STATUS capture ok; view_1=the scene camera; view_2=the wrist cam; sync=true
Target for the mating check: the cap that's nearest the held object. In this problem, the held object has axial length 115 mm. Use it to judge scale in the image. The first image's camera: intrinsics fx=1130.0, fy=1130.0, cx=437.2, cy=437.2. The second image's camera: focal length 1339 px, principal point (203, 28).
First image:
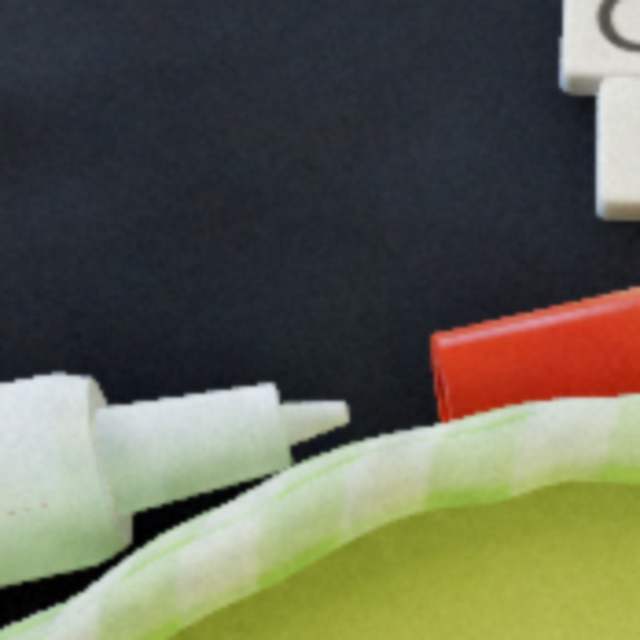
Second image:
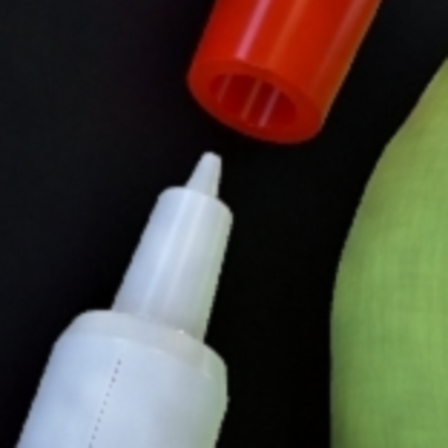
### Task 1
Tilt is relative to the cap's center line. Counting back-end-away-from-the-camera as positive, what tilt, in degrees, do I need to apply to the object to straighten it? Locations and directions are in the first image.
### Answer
4 degrees

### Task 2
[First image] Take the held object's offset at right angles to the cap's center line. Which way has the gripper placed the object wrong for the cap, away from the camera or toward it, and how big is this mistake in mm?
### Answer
Away from the camera, 0.6 mm.

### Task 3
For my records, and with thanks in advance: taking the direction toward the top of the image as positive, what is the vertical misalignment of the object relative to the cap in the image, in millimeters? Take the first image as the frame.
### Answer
+2.2 mm

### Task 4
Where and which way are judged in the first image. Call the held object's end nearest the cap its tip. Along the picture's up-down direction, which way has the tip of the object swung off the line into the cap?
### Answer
Upward
